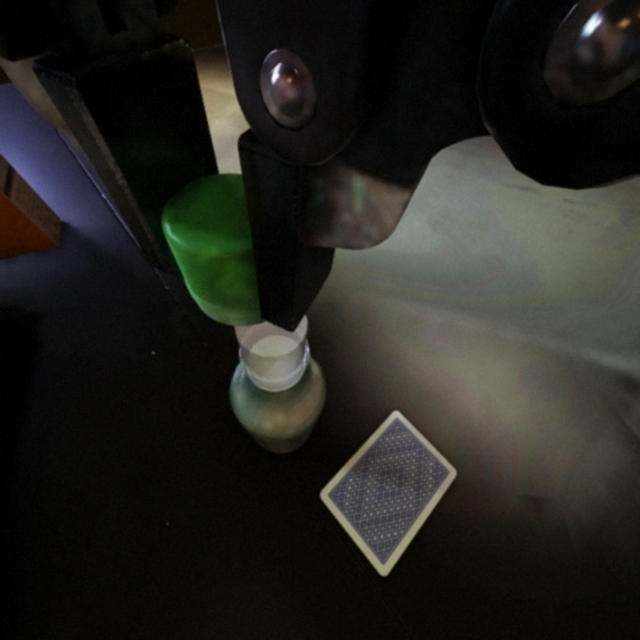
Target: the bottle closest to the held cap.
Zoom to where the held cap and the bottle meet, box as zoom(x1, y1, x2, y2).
zoom(140, 200, 350, 410)
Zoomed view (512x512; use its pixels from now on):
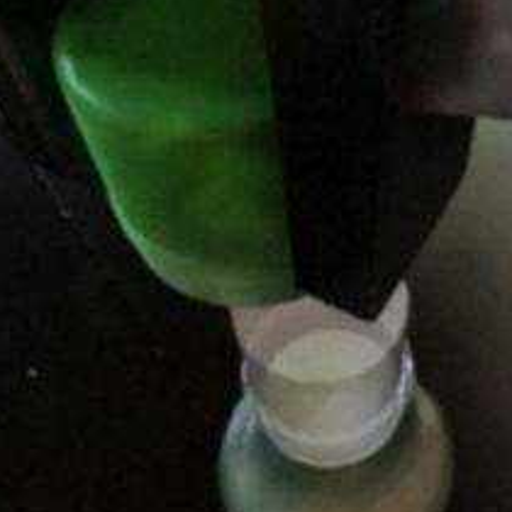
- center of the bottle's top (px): (321, 300)
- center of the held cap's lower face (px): (258, 206)
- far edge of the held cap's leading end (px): (246, 121)
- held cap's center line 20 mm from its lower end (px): (226, 49)
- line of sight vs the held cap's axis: 40 deg
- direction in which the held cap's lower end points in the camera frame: [-0.09, 0.53, 0.84]
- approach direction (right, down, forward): [-0.10, 0.48, 0.87]
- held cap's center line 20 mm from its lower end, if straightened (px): (226, 58)
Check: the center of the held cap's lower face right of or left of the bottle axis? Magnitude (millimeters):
left, 5 mm
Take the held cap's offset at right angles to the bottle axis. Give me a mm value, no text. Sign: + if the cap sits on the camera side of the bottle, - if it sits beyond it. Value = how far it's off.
-6
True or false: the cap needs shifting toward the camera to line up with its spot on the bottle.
True
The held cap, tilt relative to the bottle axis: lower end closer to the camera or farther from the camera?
closer
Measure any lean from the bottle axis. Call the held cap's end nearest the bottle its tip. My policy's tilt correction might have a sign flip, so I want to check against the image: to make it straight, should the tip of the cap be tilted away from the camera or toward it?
The tip should be tilted away from the camera.
